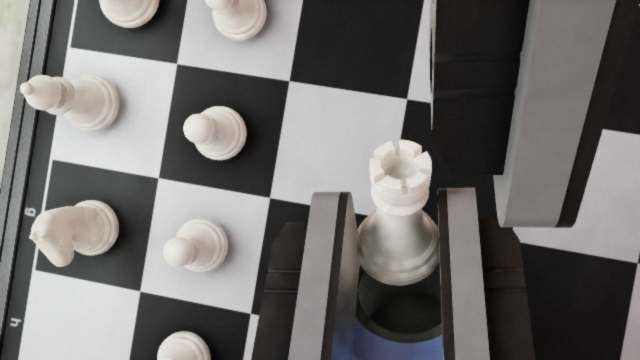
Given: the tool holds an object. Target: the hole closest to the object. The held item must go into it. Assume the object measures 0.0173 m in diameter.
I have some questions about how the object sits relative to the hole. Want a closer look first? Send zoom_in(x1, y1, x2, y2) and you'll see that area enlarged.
zoom_in(230, 0, 590, 360)
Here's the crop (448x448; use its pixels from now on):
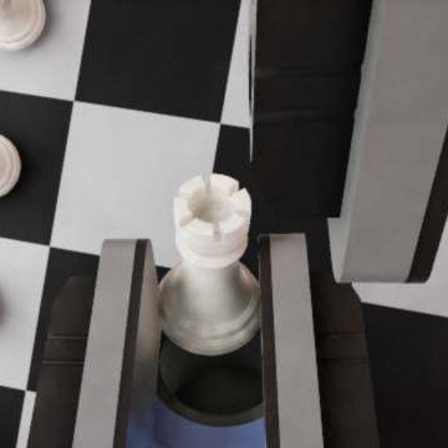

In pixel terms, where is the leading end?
(209, 309)

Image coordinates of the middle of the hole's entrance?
(221, 360)

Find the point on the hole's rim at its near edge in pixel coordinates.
(225, 415)

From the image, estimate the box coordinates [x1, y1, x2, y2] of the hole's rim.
[159, 311, 283, 415]

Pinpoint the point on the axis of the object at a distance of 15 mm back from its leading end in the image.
(210, 258)

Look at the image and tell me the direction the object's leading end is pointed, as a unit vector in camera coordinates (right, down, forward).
[0.07, 0.58, 0.81]

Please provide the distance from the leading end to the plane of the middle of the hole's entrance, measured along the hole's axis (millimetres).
4.4

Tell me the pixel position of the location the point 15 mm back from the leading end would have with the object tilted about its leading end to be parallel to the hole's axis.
(204, 249)

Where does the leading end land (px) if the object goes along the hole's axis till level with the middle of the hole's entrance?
(210, 325)

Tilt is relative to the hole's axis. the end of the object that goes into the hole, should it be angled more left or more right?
right

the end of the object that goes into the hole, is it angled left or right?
left

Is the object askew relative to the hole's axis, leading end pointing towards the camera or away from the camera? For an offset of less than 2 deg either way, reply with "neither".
away

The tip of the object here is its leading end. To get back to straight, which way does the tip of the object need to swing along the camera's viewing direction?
Toward the camera

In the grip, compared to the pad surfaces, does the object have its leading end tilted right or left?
left

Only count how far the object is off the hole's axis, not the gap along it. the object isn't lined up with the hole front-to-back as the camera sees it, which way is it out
back, away from the camera

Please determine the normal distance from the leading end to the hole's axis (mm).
7.2

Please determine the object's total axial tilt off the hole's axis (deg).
8
